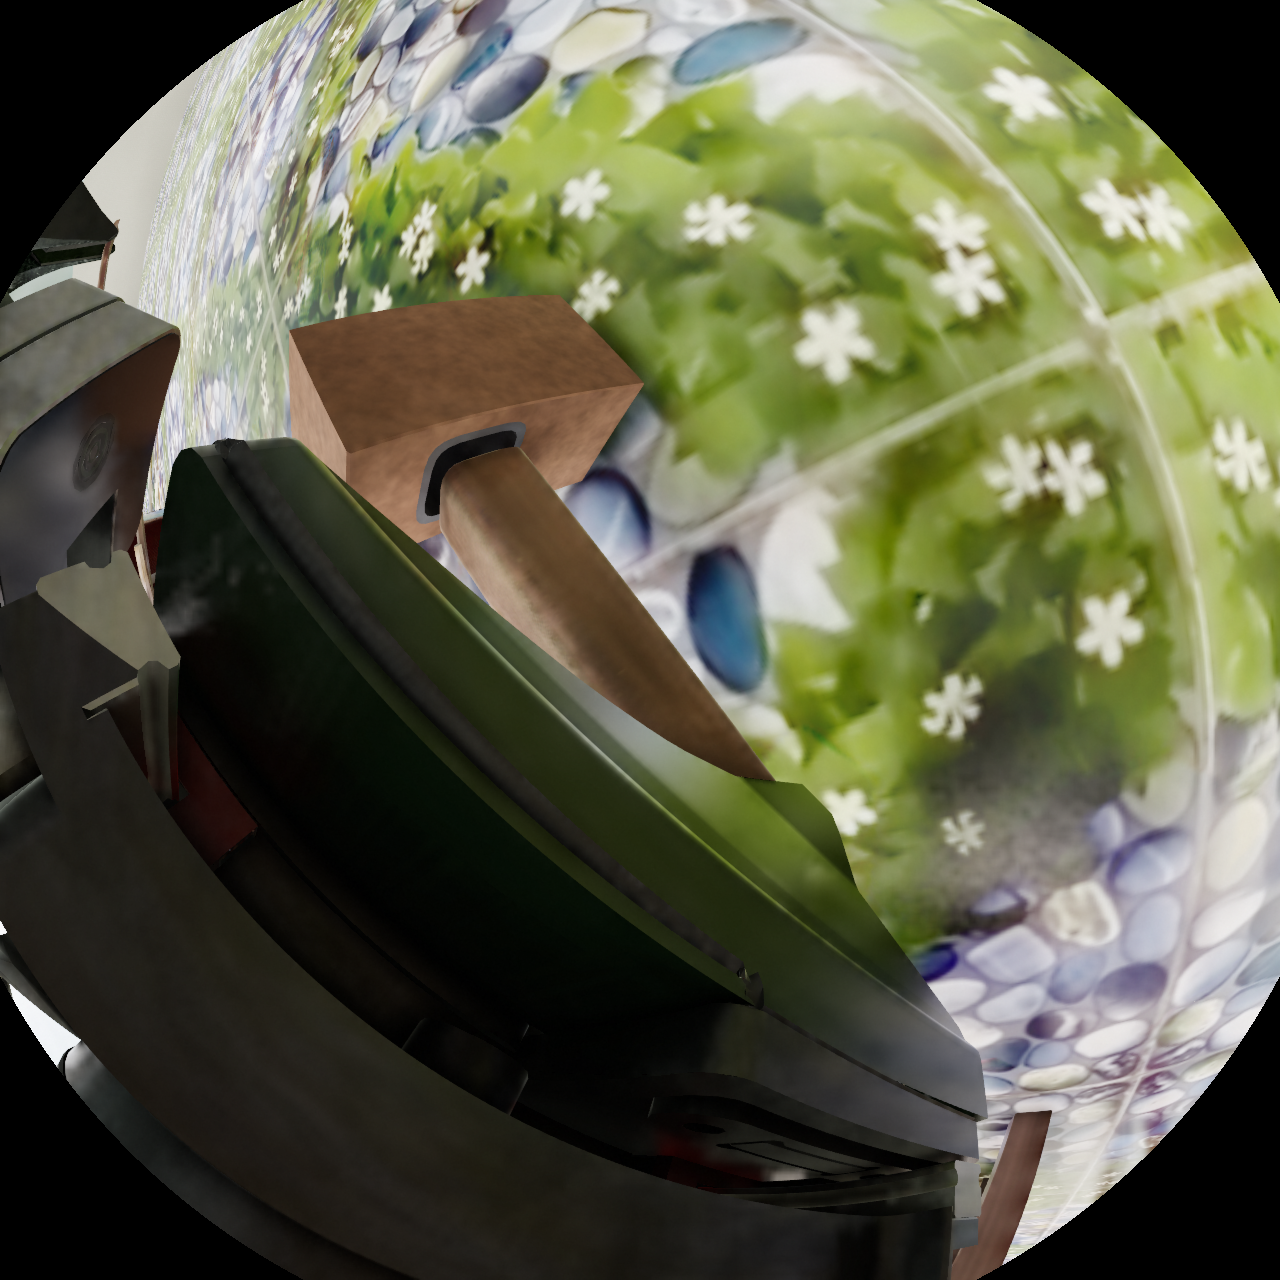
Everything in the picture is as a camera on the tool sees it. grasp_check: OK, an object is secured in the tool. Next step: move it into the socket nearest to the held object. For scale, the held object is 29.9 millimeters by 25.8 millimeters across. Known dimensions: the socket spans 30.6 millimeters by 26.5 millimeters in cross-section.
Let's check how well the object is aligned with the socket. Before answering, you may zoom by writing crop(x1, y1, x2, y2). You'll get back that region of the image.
crop(260, 380, 770, 890)
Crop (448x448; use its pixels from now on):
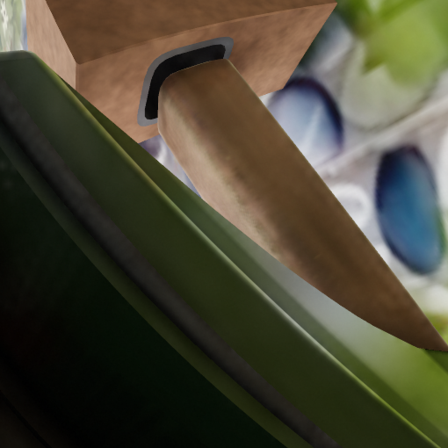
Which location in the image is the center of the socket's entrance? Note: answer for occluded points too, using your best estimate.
(183, 82)
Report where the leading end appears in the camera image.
(189, 92)
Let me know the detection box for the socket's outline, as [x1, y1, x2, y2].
[144, 44, 225, 119]
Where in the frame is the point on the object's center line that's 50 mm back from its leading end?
(272, 210)
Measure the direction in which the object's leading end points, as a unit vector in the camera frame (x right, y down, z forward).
[-0.59, -0.79, 0.17]
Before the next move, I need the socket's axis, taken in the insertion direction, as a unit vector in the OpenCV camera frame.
[-0.59, -0.81, 0.05]
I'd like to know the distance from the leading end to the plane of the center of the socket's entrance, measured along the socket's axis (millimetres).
1.8 mm
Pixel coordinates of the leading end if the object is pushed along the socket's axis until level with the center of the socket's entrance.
(186, 88)
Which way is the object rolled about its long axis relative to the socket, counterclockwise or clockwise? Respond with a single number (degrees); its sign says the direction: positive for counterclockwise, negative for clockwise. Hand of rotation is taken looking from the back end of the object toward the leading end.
5.3
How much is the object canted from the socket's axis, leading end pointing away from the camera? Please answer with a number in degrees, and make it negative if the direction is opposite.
7.0
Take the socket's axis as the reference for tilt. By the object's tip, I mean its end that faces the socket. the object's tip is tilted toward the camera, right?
no
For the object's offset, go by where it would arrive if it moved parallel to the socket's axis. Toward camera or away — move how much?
4.2 mm toward the camera.
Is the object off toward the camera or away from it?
away
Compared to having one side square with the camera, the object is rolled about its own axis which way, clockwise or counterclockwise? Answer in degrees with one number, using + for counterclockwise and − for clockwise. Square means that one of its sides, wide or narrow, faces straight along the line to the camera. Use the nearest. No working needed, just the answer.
-26.7
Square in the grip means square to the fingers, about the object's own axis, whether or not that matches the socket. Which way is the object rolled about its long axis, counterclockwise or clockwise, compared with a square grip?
counterclockwise
